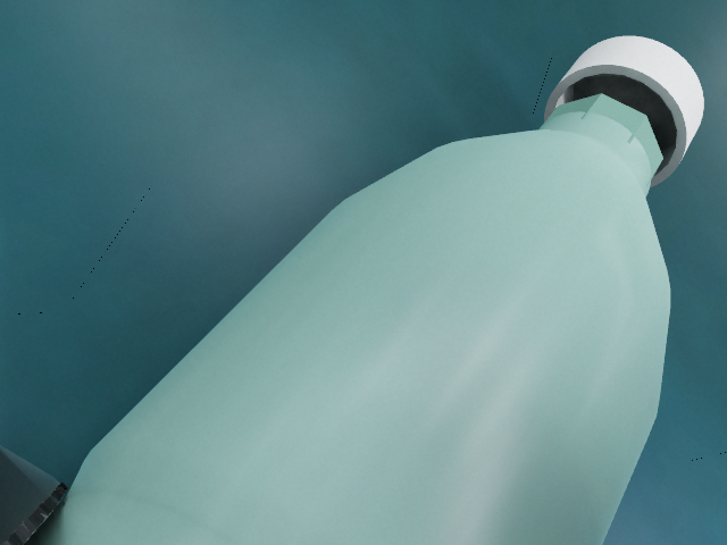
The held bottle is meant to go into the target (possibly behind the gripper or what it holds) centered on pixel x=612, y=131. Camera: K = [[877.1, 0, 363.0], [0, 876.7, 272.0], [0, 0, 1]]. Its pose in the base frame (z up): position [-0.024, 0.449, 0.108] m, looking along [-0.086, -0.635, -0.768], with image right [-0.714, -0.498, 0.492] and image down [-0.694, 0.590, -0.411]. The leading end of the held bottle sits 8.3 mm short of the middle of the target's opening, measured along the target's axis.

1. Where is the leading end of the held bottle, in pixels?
[600, 149]
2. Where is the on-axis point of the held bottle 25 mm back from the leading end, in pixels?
[556, 214]
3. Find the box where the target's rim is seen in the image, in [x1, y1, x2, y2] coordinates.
[553, 73, 676, 184]
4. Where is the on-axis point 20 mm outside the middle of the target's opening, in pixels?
[580, 181]
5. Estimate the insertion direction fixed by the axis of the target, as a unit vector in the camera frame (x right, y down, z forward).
[0.50, -0.59, 0.64]
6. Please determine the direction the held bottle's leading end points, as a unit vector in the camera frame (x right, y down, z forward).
[0.51, -0.57, 0.65]
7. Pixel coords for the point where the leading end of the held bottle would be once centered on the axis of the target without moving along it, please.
[599, 151]
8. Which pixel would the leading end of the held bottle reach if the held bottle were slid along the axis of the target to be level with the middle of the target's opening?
[613, 129]
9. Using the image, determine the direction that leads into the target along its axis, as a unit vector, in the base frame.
[0.00, -1.00, 0.00]
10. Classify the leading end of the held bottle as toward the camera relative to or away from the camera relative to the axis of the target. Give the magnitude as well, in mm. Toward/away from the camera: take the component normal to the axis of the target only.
toward, 1 mm
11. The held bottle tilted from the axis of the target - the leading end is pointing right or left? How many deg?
right, 0.8°
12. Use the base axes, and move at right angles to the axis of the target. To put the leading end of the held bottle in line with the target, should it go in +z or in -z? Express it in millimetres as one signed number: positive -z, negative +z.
0
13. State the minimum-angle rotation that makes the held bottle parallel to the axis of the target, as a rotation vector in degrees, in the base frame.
[-1, 0, 1]
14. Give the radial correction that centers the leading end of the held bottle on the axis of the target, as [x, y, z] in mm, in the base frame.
[-0.1, 0.0, -0.5]
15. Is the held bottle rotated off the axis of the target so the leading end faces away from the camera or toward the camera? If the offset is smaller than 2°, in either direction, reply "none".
none
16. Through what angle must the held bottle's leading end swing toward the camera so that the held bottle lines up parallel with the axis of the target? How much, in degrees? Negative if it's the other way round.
0.9
